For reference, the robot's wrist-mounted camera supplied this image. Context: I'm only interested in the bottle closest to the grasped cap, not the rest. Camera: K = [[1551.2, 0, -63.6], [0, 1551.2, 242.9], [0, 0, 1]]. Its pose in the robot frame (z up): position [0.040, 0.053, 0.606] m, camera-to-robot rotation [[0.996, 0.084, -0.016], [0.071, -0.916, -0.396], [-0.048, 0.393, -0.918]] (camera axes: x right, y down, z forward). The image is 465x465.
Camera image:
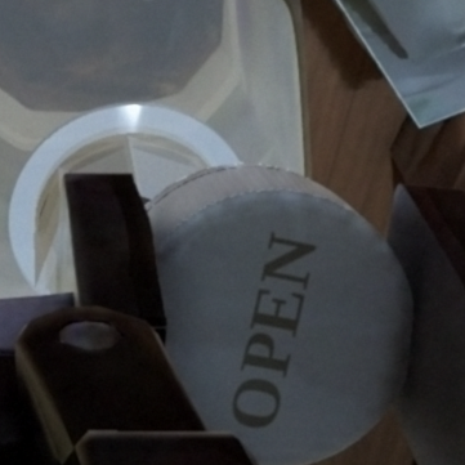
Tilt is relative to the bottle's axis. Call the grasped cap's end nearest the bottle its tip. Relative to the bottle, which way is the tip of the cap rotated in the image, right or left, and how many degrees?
Left, 5 degrees
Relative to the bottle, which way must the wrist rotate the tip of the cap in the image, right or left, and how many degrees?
Right, 5 degrees
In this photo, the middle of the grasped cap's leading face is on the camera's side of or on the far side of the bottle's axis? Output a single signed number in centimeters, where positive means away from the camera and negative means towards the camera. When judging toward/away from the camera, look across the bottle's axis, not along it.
-0.03
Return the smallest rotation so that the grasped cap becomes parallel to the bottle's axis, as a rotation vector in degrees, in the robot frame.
[16, 1, 0]
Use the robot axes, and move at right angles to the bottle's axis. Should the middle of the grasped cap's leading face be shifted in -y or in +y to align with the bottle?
-y
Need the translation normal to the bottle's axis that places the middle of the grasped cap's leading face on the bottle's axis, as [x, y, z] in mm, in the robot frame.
[-10.3, -4.1, 0.0]
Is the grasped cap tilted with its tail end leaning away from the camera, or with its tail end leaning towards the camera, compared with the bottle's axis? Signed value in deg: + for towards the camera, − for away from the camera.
15
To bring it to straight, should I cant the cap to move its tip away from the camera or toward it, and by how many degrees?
Tip toward the camera, 15°
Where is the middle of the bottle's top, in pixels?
(141, 281)
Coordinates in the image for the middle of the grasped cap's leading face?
(241, 297)
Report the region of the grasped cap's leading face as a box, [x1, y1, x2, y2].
[106, 163, 376, 427]
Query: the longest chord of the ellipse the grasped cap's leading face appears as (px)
273 px
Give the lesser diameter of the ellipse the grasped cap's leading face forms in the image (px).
261 px
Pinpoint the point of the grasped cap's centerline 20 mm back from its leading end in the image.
(272, 328)
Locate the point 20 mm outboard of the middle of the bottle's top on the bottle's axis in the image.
(154, 356)
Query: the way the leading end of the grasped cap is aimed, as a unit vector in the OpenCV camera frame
[0.04, -0.13, 0.99]
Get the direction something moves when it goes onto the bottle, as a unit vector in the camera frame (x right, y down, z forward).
[0.05, -0.39, 0.92]
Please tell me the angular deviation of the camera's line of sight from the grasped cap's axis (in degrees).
13°
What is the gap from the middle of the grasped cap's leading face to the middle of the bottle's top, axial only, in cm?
1.11 cm
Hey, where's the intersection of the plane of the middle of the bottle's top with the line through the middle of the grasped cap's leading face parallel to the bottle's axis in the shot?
(229, 258)
